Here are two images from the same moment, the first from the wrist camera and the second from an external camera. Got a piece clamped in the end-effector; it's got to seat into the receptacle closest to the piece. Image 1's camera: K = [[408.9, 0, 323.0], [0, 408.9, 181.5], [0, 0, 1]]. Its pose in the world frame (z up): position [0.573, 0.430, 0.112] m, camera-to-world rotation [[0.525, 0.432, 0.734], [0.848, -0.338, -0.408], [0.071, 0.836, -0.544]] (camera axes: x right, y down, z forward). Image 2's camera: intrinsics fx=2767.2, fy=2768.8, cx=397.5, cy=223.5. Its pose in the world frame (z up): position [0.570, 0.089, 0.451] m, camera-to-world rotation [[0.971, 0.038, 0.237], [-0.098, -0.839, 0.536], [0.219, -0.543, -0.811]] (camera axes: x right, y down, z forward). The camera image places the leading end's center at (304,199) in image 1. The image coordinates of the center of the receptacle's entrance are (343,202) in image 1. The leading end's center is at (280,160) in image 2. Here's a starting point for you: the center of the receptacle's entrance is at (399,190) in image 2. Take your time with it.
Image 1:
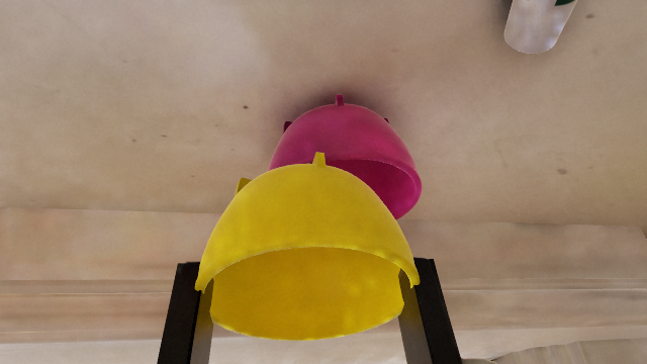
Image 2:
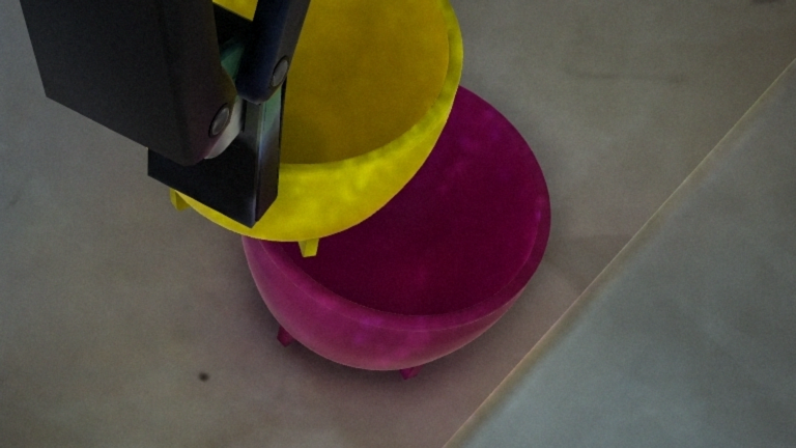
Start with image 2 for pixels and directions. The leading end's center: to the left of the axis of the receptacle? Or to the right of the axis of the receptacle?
Left
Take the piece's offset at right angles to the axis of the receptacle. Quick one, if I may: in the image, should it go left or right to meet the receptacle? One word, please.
right
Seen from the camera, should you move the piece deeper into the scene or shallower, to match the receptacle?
Deeper
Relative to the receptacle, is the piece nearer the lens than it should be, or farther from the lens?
Nearer
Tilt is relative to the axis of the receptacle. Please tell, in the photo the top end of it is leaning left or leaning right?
left
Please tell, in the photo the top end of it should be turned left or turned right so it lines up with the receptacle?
right
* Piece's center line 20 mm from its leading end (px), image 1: (307,254)
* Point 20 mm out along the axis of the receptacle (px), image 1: (348,251)
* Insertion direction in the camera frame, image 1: [-0.07, -0.84, 0.54]
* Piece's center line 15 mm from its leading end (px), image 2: (285,109)
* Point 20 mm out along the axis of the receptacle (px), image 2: (424,129)
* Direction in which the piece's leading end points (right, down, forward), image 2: [-0.10, 0.59, 0.80]
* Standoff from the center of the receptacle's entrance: 9.9 mm
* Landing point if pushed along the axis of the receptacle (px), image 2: (270,190)
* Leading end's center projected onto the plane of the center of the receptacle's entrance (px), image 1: (303,174)
